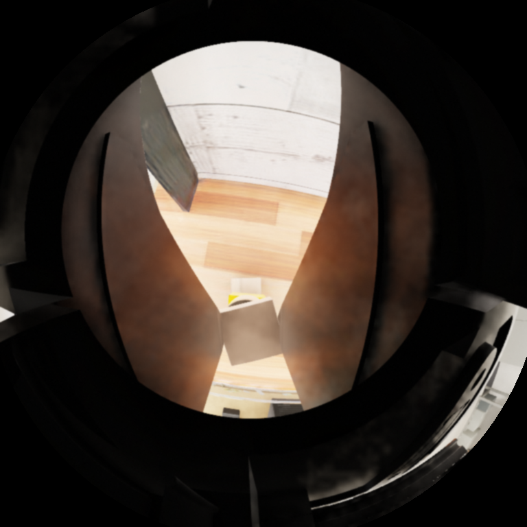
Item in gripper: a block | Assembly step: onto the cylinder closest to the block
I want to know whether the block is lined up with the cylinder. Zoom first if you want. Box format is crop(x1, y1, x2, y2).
crop(180, 270, 300, 390)
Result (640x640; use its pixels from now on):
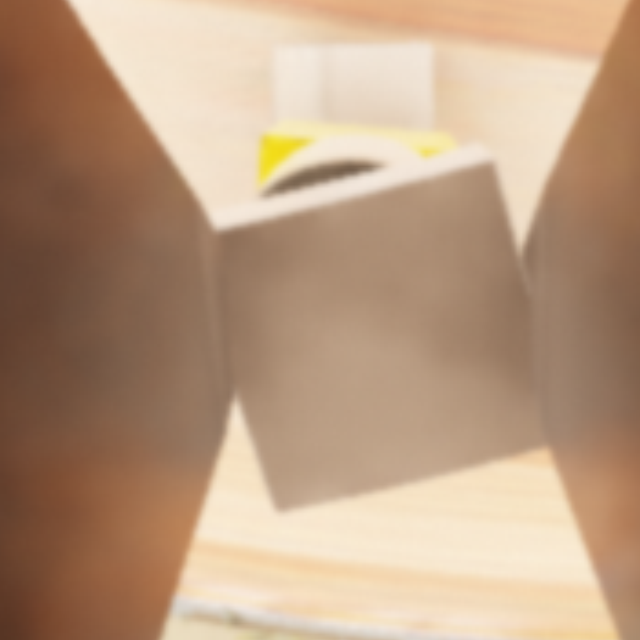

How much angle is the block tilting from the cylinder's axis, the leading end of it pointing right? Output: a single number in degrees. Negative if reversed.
0

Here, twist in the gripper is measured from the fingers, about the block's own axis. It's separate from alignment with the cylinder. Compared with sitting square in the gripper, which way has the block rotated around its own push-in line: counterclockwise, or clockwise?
It has rotated counterclockwise, by 13 degrees.

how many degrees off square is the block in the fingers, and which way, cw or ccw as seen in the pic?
13° ccw
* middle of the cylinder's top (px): (352, 292)
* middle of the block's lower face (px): (381, 307)
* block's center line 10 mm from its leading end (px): (381, 334)
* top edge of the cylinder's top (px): (350, 156)
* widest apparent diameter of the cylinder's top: 274 px
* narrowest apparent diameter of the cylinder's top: 261 px
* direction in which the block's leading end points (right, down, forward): [-0.06, 0.07, 1.00]

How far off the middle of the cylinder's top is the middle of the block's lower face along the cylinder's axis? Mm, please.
Can't tell exactly when looking along the axis: roughly 0 to 12 mm. A side view would help.
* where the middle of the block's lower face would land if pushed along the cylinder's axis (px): (381, 296)
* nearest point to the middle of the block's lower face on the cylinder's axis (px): (350, 304)
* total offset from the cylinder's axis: 3 mm
